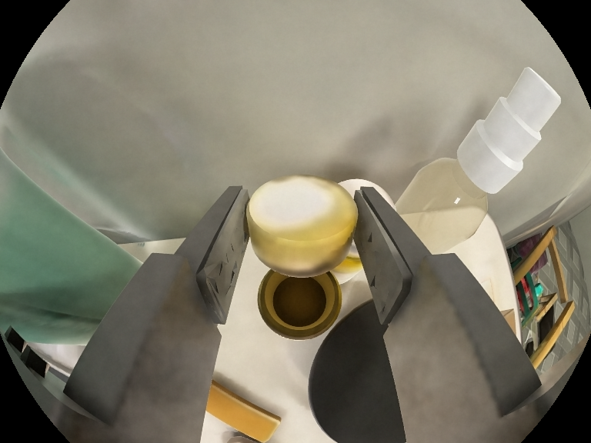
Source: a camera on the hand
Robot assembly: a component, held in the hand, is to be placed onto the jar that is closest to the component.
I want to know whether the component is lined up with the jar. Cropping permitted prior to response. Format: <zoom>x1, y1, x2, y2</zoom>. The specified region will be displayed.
<zoom>130, 140, 400, 410</zoom>
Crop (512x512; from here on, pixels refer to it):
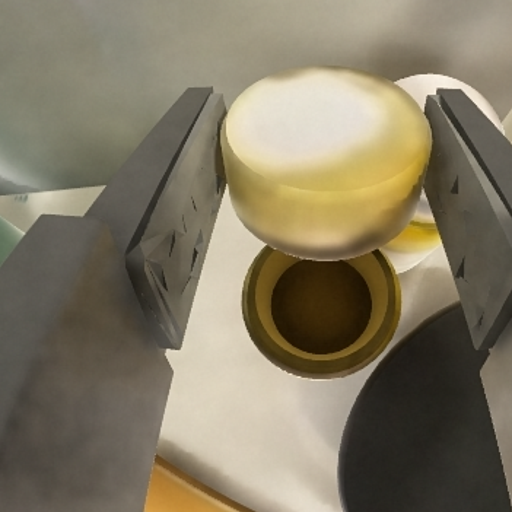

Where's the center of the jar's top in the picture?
[321, 294]

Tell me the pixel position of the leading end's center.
[324, 184]

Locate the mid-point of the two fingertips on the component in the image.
[324, 131]

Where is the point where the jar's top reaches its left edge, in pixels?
[246, 293]

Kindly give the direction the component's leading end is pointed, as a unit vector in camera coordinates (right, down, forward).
[0.00, 0.73, 0.68]

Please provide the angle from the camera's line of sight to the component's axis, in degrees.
43

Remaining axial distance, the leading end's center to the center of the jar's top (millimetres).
Hard to tell from nearly end-on: probably 1 to 12 mm. A look from the side would help.

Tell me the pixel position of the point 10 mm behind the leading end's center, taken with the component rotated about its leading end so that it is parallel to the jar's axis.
[325, 159]

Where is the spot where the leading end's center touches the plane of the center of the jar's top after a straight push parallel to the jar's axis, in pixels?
[324, 200]

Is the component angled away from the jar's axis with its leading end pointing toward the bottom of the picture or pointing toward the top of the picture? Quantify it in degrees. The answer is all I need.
22° down

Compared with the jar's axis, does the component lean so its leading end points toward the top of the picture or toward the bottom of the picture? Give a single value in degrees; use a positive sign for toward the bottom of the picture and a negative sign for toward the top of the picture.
+22

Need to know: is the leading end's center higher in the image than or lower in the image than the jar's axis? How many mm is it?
17.5 mm higher

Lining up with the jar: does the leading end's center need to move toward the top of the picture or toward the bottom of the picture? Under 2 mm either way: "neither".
Down

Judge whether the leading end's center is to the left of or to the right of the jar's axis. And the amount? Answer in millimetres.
0.6 mm right
